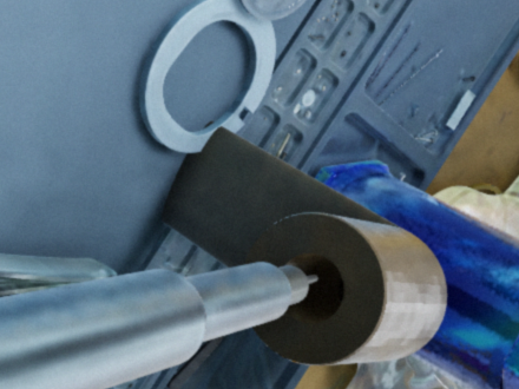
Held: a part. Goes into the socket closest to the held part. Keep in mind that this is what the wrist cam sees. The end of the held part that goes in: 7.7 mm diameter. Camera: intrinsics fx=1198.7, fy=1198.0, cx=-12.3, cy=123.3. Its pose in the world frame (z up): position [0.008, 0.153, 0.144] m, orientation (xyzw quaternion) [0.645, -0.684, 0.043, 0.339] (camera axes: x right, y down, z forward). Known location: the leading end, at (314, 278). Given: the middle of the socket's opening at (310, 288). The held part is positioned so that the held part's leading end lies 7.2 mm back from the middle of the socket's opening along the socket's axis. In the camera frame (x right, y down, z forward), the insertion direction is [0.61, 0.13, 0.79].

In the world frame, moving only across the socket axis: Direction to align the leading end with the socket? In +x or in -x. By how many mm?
2 mm -x
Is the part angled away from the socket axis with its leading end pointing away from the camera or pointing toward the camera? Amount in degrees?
2 degrees away
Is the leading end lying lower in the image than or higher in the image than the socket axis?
higher
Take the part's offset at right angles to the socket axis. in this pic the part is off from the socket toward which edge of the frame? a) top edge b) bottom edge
a
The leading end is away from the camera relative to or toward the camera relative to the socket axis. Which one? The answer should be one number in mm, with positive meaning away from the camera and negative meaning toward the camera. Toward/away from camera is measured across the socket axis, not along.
-4
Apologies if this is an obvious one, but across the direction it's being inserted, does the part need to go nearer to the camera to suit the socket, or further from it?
further
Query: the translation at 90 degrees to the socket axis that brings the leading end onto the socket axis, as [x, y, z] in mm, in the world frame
[-2.4, 1.8, -2.6]
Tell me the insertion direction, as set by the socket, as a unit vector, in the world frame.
[-0.40, -0.88, -0.24]
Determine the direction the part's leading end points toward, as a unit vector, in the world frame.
[-0.30, -0.90, -0.31]
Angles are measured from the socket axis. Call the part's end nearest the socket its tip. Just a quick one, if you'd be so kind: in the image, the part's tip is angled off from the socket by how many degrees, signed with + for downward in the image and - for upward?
-7°
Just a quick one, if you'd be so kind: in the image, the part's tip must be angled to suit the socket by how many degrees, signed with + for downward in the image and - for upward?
+7°
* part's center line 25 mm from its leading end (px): (242, 296)
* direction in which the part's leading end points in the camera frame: [0.59, 0.01, 0.81]
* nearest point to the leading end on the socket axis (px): (290, 287)
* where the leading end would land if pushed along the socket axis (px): (334, 279)
